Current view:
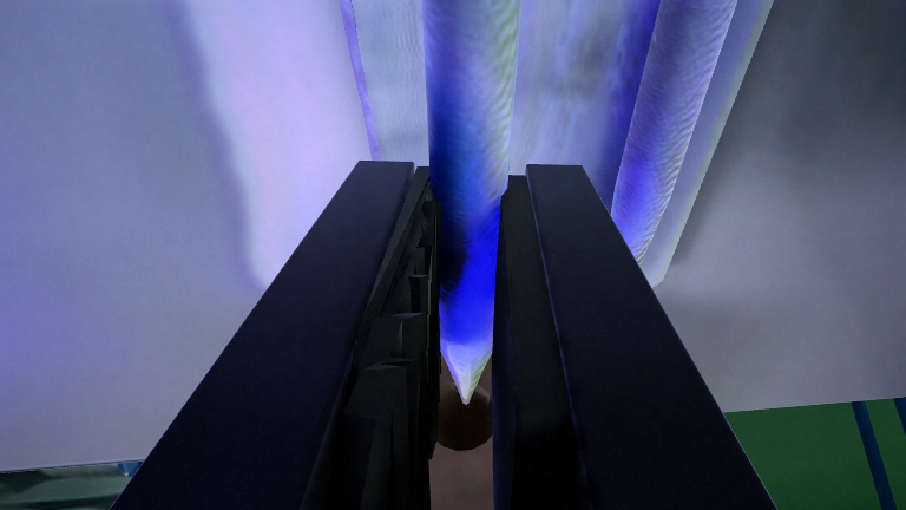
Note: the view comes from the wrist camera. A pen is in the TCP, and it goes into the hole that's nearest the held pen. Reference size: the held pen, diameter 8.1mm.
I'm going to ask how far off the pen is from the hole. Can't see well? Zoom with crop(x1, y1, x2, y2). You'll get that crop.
crop(400, 290, 620, 510)
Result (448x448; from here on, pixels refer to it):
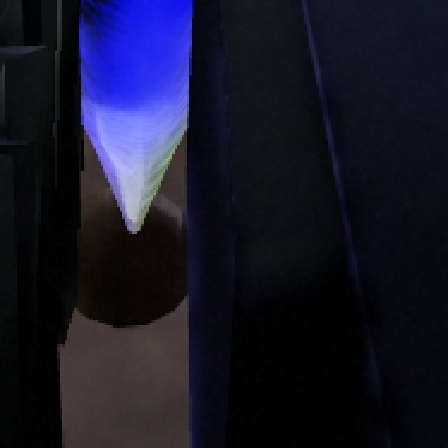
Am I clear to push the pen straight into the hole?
Yes. It's lined up and straight, so push it straight in.
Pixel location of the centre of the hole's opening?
(125, 254)
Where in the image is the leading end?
(134, 225)
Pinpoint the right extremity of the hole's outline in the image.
(201, 251)
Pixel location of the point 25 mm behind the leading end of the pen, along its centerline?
(136, 64)
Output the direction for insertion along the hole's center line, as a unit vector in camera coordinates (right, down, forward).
[0.03, 0.61, 0.79]
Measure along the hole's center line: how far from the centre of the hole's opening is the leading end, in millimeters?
9.3 mm
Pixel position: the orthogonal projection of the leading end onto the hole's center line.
(123, 206)
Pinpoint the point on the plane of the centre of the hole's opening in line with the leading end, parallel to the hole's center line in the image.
(135, 272)
